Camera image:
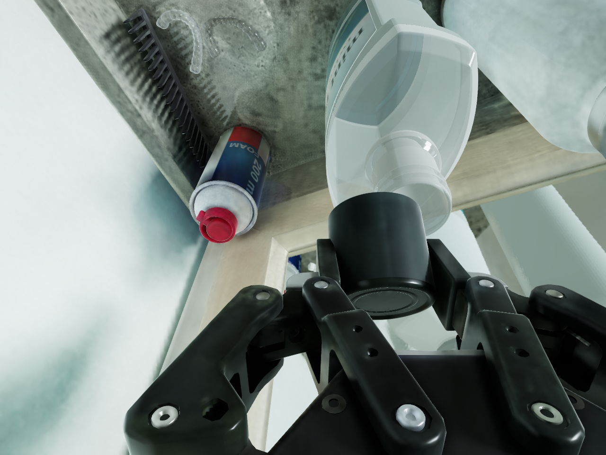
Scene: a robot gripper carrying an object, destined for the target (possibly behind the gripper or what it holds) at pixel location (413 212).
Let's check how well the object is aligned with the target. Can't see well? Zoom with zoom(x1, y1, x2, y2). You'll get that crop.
zoom(230, 90, 480, 340)
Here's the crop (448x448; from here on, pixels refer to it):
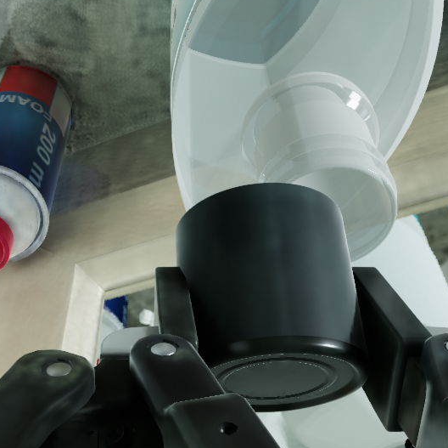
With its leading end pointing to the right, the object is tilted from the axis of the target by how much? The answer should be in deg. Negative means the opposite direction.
3
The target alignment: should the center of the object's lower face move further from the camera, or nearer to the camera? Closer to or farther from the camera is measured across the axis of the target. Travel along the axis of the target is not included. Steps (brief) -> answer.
Leading end at (257, 230), target at (329, 219)
Gap along the axis ≈ 8.1 mm
Pushed straight on, it lands at (254, 211)
Its miss has a component of 24.1 px nearer to the camera
Scale that way ≈ 3.02 px/mm
Offset = 24.1 / 3.02 = 8.0 mm
Final answer: Further
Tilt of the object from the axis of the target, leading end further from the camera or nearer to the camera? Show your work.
If it were straight, the object would be seen about 39° from end-on
It's seen about 58° from end-on
Its back end leans 58 - 39 = 19° further from the camera, so its leading end points nearer to the camera
Final answer: Nearer
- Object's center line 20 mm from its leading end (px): (265, 301)
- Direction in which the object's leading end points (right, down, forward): [0.00, -0.85, 0.52]
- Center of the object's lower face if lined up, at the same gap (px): (335, 239)
